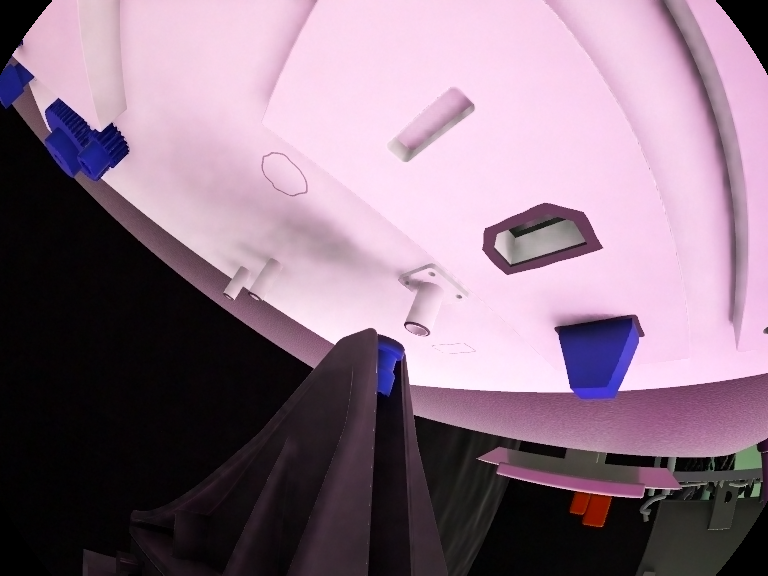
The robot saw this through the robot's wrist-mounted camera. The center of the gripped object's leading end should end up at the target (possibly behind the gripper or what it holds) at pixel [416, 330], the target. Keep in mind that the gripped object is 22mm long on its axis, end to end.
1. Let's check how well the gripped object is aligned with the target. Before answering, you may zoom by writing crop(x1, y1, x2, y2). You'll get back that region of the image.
crop(320, 270, 440, 390)
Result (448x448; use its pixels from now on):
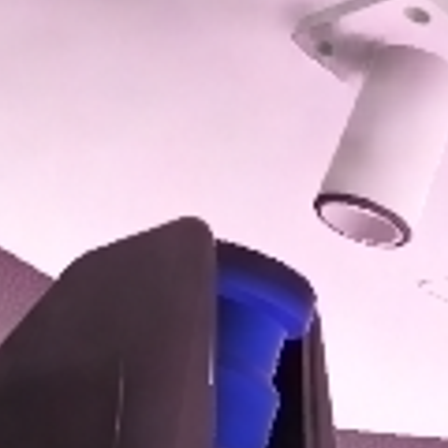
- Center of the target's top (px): [360, 225]
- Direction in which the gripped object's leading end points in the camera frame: [0.29, -0.84, 0.46]
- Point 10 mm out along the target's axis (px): [316, 338]
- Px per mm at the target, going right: 12.5
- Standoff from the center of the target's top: 7.5 mm
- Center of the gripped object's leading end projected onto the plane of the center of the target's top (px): [269, 187]
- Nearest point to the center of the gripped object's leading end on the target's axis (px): [327, 309]

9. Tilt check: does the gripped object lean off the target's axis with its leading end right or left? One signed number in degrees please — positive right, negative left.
-5

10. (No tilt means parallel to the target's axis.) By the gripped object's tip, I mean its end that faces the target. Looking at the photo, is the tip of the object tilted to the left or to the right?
To the left.
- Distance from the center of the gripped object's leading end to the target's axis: 7.9 mm
